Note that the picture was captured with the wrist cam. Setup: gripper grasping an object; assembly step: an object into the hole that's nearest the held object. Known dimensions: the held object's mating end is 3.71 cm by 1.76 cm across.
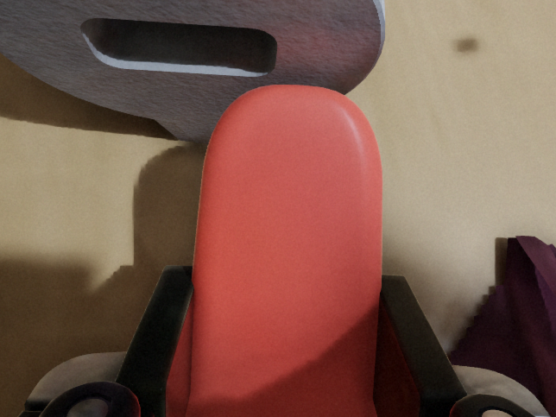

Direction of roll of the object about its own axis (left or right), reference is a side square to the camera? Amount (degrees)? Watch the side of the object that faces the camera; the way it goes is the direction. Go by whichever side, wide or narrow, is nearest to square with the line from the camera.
Right, 4°

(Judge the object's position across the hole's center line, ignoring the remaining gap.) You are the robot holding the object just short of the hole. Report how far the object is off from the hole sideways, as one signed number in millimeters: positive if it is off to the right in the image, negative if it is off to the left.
+23.2 mm

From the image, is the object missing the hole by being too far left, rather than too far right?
No

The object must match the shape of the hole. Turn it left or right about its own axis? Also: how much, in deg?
Right, 1°

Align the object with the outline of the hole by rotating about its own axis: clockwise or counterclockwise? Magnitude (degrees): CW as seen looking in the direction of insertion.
Clockwise, 1°

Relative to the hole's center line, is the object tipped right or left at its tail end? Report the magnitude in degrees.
Right, 2°

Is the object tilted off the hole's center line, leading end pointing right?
No

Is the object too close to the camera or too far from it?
Too close

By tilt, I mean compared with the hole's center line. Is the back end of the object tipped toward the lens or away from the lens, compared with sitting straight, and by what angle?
Away from the lens, 24°

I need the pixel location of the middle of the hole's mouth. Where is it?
x=183, y=50

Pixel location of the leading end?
x=296, y=86

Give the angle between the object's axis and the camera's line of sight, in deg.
87°

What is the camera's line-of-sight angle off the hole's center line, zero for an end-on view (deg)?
60°

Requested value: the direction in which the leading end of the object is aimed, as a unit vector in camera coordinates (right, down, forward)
[0.05, -0.99, -0.12]

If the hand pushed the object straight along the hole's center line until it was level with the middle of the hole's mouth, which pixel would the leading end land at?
x=297, y=52

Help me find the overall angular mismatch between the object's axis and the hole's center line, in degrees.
24°

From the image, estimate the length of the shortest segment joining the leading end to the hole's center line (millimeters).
23.4 mm
